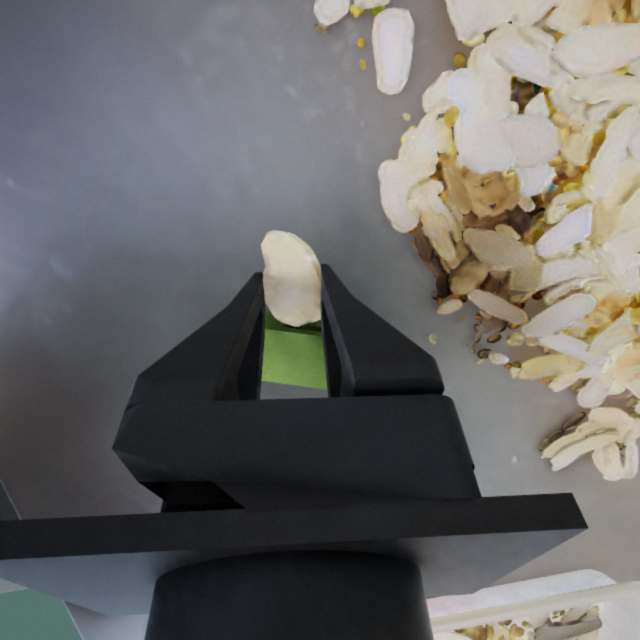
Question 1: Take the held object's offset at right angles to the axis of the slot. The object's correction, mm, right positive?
5.8 mm
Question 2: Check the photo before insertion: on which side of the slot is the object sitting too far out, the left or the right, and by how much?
The left, 5.8 mm
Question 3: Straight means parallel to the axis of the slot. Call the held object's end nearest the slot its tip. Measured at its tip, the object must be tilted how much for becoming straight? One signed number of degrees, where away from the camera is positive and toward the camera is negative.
-6°
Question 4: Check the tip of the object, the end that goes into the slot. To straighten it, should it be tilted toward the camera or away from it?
Toward the camera
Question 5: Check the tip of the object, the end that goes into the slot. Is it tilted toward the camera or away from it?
Away from it
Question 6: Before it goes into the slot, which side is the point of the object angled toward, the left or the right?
It's angled toward the right.
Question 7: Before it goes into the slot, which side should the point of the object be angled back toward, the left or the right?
It should be angled back toward the left.
